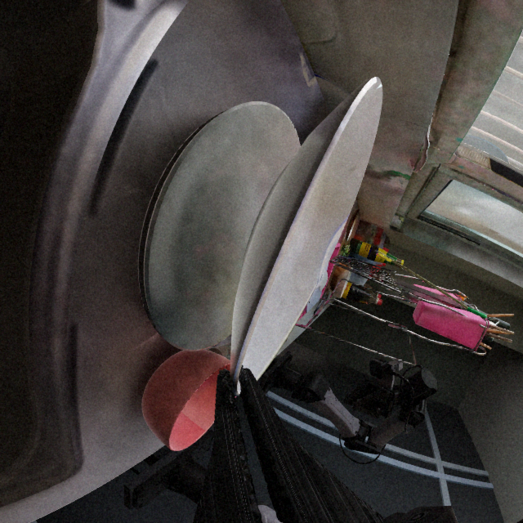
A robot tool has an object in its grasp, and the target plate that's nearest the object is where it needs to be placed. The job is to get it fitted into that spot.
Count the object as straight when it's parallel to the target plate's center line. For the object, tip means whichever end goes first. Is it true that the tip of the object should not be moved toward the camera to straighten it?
Yes
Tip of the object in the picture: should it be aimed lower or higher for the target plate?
lower
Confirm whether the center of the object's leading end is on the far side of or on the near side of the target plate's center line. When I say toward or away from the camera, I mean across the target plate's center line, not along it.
near side
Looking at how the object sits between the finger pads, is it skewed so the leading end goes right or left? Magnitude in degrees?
left, 46°
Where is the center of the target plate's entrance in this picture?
(250,236)
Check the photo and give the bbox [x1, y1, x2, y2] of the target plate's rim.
[153, 110, 300, 345]
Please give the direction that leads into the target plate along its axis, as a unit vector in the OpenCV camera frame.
[-0.86, -0.35, 0.38]
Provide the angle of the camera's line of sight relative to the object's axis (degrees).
75°
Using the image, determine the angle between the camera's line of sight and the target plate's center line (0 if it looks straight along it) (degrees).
63°
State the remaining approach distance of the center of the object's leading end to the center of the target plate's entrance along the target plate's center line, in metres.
0.0346 m
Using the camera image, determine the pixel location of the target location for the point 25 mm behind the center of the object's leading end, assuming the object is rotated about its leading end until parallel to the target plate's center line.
(321,239)
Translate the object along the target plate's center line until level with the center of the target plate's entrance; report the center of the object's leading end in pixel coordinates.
(240,212)
